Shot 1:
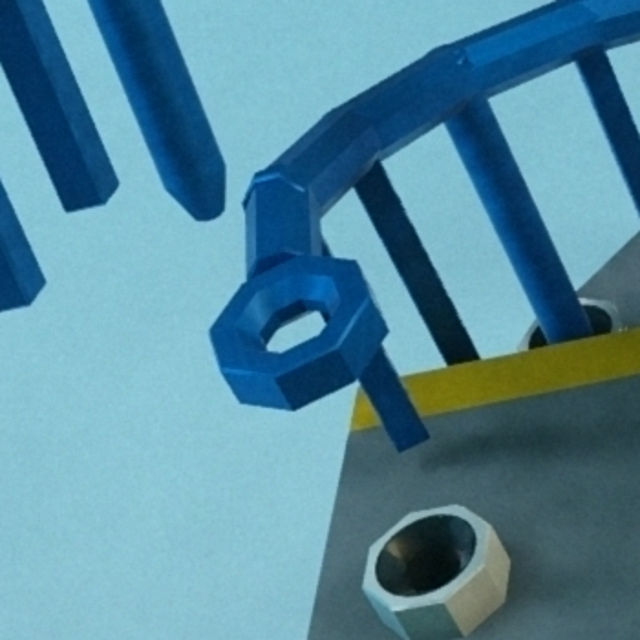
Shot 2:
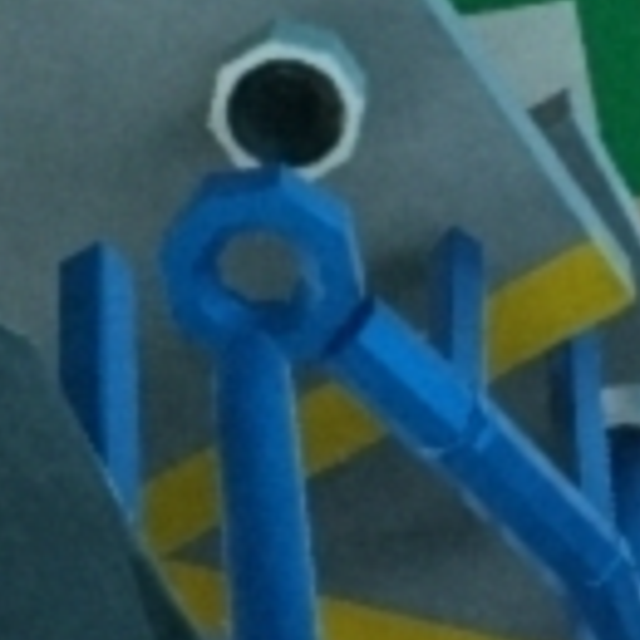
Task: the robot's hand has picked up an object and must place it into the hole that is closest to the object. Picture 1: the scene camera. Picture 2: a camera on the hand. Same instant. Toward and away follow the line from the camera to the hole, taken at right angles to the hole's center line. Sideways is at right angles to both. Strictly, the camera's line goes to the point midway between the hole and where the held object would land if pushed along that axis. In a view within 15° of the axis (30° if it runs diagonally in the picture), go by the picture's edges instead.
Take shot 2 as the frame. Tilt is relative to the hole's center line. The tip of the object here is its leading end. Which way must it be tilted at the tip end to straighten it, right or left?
right
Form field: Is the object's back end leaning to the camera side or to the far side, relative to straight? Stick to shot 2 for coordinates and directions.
The back end leans 12.1° to the far side.
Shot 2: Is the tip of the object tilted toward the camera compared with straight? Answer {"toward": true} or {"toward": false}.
{"toward": true}
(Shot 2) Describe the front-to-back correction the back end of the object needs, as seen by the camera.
Leaning toward the camera
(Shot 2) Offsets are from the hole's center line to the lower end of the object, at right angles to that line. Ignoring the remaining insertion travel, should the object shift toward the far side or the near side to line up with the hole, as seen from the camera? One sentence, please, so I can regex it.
It should shift toward the far side.
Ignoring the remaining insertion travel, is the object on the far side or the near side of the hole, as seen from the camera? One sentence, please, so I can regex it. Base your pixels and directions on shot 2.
It is on the near side.
